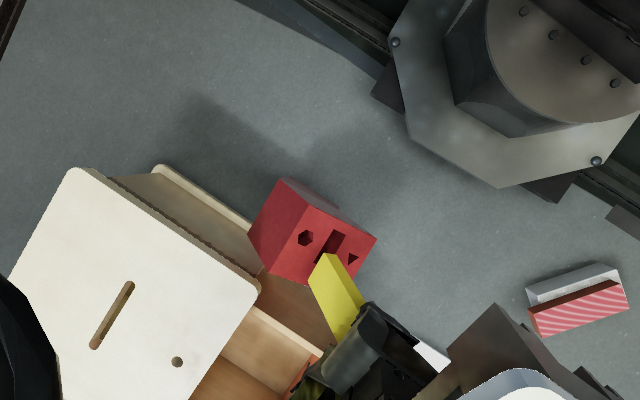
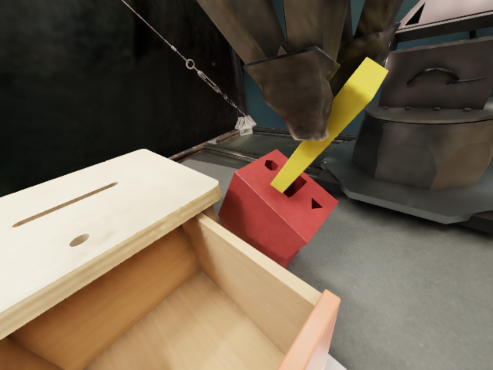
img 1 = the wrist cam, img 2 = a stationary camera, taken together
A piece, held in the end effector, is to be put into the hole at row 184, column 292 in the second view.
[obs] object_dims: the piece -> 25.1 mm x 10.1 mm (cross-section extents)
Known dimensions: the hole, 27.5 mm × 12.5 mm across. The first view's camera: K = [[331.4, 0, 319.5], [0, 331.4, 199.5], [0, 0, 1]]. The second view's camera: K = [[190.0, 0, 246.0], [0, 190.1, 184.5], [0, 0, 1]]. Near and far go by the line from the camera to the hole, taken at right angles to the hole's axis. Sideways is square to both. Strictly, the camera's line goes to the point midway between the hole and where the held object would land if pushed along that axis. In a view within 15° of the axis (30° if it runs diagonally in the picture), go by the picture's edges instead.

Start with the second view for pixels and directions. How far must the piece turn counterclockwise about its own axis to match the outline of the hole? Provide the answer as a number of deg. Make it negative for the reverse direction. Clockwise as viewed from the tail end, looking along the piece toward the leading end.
-11
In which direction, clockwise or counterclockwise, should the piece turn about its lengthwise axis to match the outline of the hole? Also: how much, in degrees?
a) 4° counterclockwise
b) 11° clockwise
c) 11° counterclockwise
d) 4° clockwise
b
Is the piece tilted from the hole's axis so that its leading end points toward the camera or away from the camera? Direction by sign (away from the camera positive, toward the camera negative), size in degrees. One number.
13
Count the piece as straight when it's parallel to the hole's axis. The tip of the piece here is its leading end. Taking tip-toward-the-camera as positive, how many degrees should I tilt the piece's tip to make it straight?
13 degrees
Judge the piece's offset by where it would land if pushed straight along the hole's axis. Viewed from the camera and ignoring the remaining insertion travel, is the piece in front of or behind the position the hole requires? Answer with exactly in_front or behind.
in_front
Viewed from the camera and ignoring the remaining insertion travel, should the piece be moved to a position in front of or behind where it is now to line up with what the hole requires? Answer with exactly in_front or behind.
behind
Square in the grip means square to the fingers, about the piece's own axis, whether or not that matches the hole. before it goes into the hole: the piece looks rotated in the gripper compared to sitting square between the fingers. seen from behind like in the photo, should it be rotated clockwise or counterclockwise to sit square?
clockwise
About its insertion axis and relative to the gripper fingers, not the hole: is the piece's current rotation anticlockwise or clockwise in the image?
anticlockwise
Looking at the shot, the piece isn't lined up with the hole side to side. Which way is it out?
Left
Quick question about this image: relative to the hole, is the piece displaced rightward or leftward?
It's displaced leftward.
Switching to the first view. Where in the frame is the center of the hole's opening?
(330, 248)
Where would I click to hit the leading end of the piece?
(321, 266)
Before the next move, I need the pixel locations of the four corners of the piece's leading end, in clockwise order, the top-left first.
(323, 251), (335, 253), (318, 281), (307, 280)
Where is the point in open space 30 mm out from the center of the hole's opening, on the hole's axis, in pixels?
(351, 270)
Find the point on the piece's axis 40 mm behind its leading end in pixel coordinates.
(347, 314)
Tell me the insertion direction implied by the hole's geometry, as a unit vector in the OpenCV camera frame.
[-0.42, -0.33, 0.85]
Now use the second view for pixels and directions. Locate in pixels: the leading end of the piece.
(284, 177)
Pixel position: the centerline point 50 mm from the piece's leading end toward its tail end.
(327, 125)
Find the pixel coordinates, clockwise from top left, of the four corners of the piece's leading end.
(287, 162), (298, 170), (281, 194), (269, 185)
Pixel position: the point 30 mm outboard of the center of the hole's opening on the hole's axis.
(315, 155)
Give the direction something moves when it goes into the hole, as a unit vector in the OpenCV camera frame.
[-0.30, 0.61, 0.73]
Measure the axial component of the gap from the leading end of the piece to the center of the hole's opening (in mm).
9 mm
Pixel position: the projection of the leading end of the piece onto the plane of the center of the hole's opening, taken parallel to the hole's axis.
(278, 185)
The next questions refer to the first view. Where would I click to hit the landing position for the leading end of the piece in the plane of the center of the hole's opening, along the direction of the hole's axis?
(315, 260)
